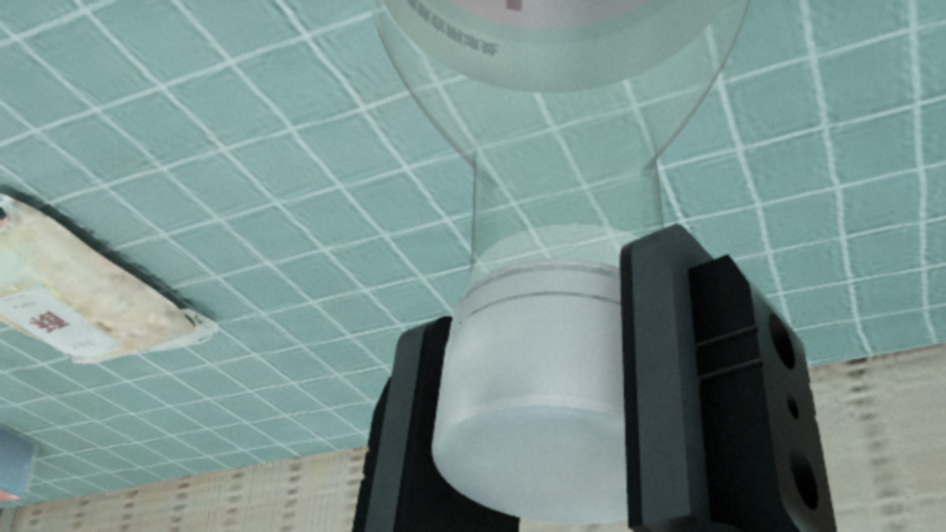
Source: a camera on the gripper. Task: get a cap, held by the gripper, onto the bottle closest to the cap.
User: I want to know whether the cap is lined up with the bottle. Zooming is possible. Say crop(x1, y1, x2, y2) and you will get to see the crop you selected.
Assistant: crop(310, 62, 780, 532)
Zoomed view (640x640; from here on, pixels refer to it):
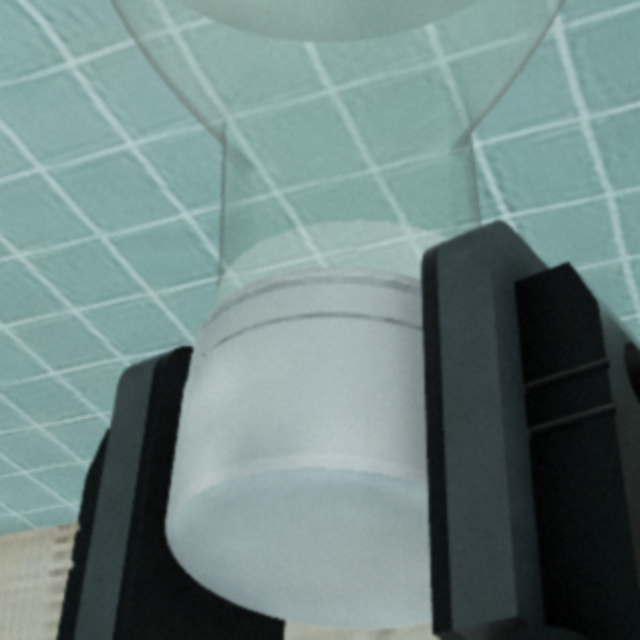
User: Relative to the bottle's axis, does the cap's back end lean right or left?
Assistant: left
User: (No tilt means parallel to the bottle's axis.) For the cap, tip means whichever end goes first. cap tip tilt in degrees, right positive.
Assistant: 4.4
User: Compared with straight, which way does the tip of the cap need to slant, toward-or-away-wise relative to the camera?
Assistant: Toward the camera
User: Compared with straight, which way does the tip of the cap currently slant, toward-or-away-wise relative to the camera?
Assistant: Away from the camera
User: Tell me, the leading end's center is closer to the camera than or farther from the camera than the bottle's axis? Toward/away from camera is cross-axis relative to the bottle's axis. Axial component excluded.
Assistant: farther
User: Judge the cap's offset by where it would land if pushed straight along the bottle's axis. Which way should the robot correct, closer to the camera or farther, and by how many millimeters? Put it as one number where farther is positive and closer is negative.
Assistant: -5.7 mm
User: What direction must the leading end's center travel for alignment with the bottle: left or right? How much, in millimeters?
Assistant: right, 0.6 mm
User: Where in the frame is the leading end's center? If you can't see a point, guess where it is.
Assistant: (348, 366)
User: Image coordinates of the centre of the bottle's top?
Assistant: (351, 299)
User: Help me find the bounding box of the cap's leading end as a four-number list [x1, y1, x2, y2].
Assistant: [194, 265, 507, 449]
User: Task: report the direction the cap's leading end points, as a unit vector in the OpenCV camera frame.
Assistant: [0.12, -0.77, 0.63]
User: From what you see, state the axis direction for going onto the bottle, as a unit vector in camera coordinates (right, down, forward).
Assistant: [0.03, -0.83, 0.55]
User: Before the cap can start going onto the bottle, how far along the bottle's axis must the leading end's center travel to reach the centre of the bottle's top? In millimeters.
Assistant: 4.2 mm
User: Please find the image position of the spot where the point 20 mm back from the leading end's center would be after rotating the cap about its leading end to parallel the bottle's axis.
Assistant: (354, 561)
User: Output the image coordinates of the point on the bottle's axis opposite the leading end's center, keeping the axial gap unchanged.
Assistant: (353, 336)
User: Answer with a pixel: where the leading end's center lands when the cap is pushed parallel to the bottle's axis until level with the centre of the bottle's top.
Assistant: (346, 330)
